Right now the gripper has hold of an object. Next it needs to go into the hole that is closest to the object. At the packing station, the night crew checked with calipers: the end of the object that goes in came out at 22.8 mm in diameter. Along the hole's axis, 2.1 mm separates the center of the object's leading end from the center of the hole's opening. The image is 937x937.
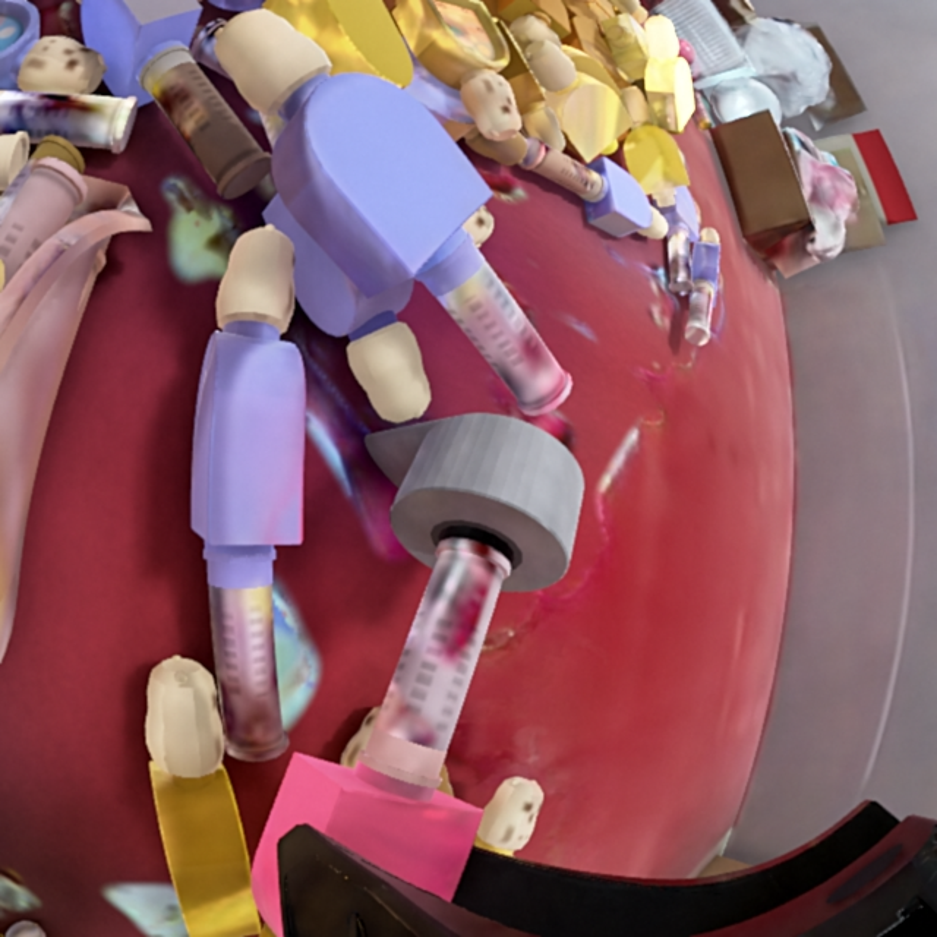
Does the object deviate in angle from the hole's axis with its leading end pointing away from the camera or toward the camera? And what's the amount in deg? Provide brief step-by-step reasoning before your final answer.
If it were straight, the object would be seen about 63° from end-on
It's seen about 69° from end-on
Its back end leans 69 - 63 = 6° away from the camera, so its leading end points toward the camera
Answer: 6° toward

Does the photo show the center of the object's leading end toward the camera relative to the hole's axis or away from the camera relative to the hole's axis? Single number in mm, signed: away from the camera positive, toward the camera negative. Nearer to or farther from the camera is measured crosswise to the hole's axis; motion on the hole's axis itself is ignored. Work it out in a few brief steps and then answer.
Leading end at (474, 554), hole at (475, 548)
Gap along the axis ≈ 2.1 mm
Pushed straight in, it lands at (476, 549)
Its miss has a component of 0.4 px away from the camera
Scale that way ≈ 1.53 px/mm
Offset = 0.4 / 1.53 = 0.3 mm
Answer: 0.3
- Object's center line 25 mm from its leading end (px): (448, 631)
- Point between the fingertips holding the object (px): (392, 832)
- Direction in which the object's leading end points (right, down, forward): [0.30, -0.81, 0.51]
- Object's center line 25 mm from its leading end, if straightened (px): (449, 628)
